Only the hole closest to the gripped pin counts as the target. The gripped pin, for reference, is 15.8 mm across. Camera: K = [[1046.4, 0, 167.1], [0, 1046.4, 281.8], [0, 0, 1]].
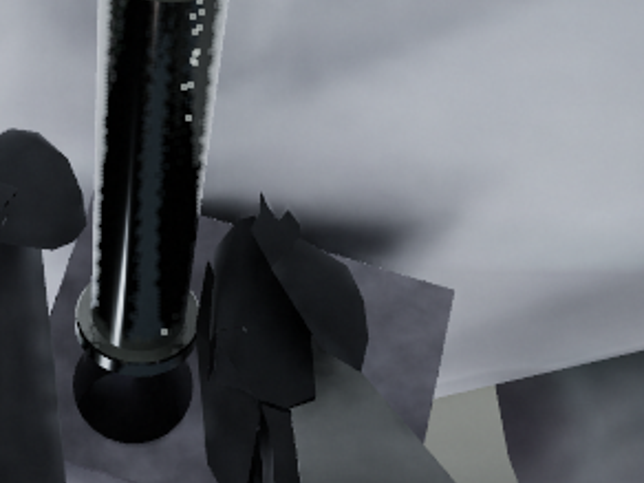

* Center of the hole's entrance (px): [133, 384]
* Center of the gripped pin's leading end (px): [137, 327]
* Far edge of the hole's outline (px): [141, 327]
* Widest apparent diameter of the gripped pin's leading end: 124 px
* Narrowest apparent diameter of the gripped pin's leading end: 98 px
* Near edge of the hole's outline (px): [124, 443]
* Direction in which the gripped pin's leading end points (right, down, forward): [-0.07, 0.64, 0.77]
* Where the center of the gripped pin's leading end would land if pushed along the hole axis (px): [129, 383]
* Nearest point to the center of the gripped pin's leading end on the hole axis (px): [141, 328]
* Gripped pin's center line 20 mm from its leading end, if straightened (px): [145, 270]
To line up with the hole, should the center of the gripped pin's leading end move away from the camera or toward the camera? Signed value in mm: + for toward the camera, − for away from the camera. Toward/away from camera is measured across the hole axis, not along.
0.0
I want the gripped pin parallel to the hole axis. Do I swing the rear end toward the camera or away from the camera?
Toward
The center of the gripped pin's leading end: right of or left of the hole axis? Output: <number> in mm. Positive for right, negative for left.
-0.5
